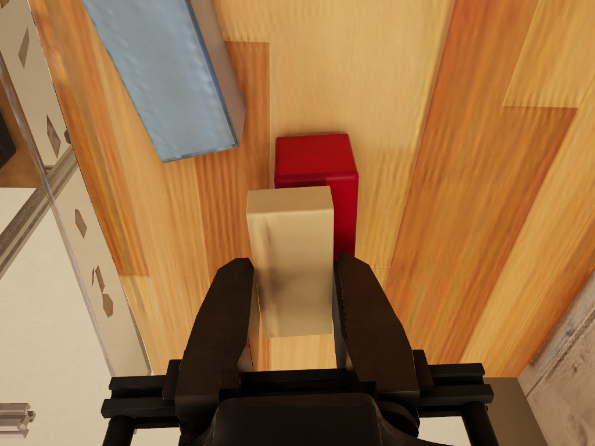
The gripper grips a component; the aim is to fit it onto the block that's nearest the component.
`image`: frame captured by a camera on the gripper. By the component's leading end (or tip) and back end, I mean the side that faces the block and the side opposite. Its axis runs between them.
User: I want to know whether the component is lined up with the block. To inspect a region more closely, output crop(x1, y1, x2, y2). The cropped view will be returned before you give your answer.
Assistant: crop(130, 130, 420, 420)
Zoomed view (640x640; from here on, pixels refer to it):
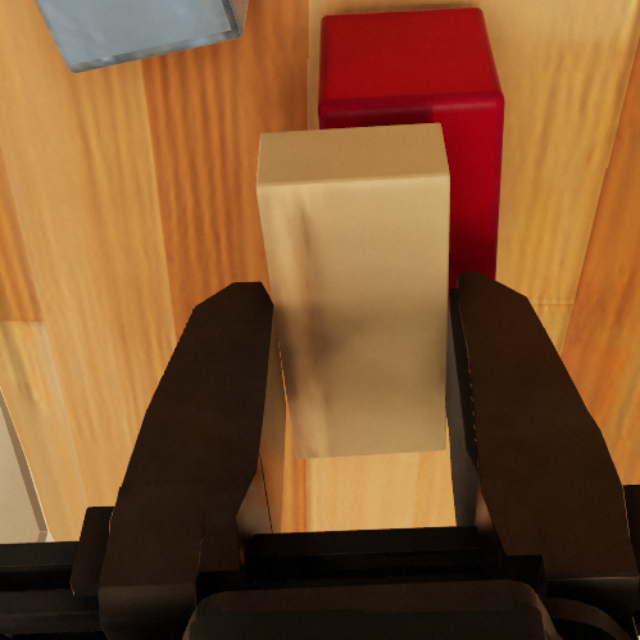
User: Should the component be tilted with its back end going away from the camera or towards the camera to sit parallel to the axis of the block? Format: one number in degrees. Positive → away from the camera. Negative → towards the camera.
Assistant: -0.4
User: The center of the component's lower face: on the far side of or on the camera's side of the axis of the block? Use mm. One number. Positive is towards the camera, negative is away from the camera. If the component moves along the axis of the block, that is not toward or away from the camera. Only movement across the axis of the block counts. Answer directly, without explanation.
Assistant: 4
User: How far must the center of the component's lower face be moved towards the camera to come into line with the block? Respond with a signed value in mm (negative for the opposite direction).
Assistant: -4
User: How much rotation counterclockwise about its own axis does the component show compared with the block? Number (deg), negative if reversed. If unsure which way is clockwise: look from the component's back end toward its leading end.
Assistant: -0.2
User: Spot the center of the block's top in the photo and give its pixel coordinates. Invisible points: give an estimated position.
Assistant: [414, 251]
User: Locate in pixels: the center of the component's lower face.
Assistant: [360, 278]
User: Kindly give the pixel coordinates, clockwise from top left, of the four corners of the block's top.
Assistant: [315, 107], [508, 97], [493, 365], [340, 373]
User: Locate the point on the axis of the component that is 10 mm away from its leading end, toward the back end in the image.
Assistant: [362, 324]
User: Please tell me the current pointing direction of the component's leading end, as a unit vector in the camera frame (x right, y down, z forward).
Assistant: [-0.04, -0.63, 0.77]
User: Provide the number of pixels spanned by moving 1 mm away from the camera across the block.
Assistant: 4.4
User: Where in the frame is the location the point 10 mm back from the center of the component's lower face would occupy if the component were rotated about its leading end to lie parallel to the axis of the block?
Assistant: [361, 324]
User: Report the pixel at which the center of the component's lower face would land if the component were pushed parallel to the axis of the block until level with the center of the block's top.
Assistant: [359, 235]
